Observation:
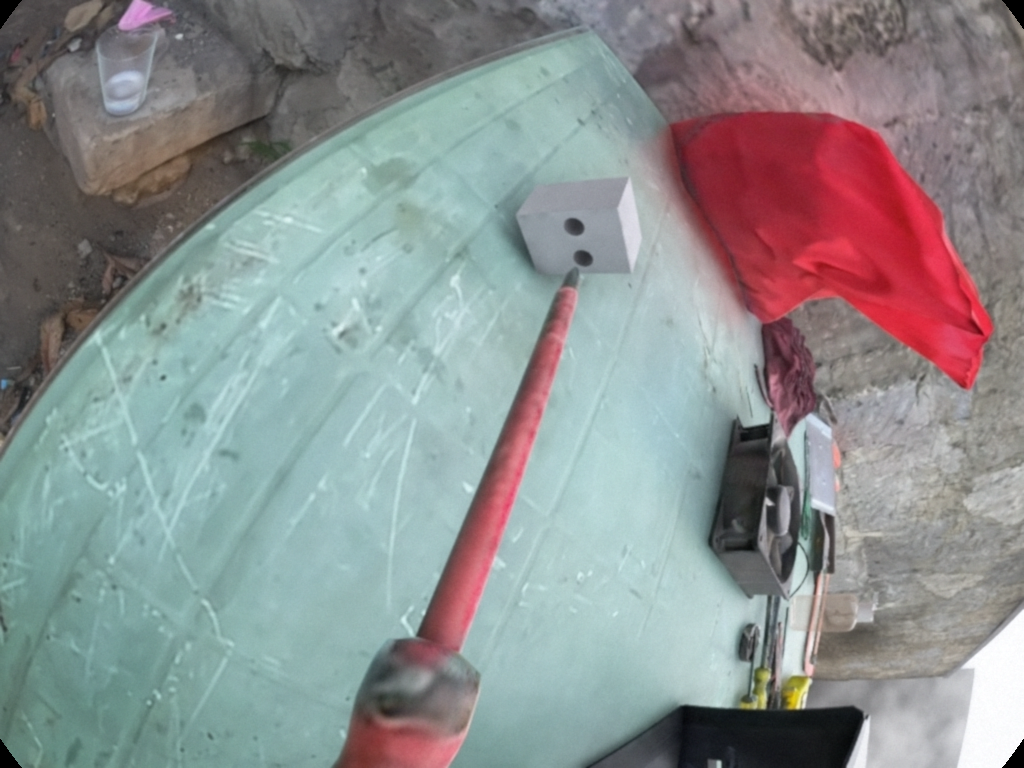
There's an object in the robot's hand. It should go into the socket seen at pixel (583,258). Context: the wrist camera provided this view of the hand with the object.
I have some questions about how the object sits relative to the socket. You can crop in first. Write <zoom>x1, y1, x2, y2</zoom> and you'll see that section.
<zoom>500, 190, 630, 320</zoom>
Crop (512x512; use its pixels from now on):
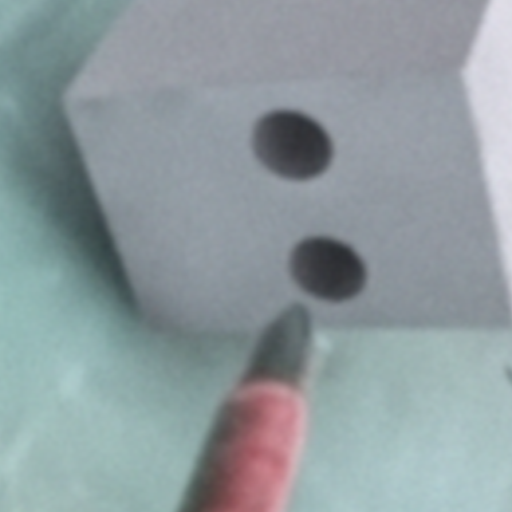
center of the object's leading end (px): [295, 315]
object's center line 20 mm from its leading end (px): [263, 408]
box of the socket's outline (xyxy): [287, 235, 367, 302]
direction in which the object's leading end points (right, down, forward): [0.27, -0.65, 0.72]
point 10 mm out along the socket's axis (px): [304, 322]
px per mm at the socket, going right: 8.9
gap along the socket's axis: 18.6 mm
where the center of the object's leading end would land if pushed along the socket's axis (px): [340, 214]
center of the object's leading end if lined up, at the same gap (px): [283, 372]
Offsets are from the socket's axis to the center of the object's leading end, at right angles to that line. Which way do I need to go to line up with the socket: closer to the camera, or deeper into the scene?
Deeper into the scene.
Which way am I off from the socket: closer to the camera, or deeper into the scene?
Closer to the camera.
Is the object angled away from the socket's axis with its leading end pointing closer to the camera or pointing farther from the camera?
farther
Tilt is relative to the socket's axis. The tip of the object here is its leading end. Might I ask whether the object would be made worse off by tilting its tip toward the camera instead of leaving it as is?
No
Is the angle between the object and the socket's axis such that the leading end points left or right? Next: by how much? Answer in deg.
2° left
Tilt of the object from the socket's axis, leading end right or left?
left
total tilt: 15°
